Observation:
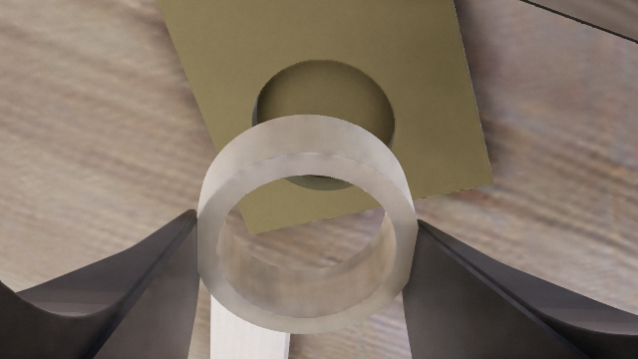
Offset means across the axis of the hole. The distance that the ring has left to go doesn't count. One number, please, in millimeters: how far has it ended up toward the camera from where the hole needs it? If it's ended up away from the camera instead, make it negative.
+24.0 mm
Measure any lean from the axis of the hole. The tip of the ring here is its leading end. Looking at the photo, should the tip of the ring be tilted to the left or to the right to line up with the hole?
To the right.
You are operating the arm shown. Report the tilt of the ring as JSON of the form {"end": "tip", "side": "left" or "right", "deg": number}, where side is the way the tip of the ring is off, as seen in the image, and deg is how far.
{"end": "tip", "side": "left", "deg": 9}
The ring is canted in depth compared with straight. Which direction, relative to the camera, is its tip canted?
Toward the camera
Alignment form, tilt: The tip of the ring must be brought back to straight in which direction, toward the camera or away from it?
The tip must be brought back 2° away from the camera.
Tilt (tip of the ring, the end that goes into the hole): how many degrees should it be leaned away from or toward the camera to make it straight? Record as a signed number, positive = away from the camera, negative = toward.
2°
